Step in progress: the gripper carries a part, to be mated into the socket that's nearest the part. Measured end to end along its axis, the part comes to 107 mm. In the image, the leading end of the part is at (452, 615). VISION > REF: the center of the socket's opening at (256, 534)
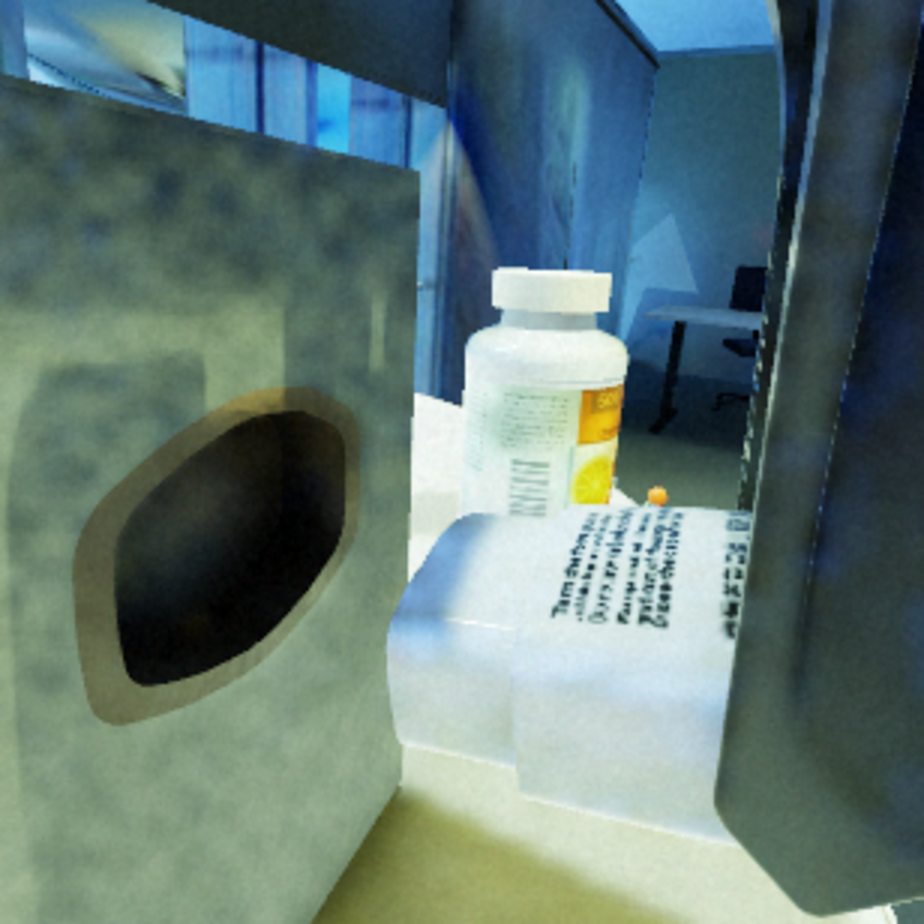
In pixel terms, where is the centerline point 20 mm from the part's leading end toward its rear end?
(600, 633)
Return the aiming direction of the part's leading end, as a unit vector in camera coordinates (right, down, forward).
[-0.91, -0.01, 0.42]
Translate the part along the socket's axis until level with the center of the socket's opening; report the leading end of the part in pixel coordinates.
(339, 586)
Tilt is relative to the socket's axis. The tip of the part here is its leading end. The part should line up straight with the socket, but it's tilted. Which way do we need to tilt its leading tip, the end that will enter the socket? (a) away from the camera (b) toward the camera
b
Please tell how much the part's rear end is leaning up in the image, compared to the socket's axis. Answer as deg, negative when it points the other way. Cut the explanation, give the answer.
7
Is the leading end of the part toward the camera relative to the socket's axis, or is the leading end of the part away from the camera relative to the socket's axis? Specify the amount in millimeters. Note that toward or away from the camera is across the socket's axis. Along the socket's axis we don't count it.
25 mm away
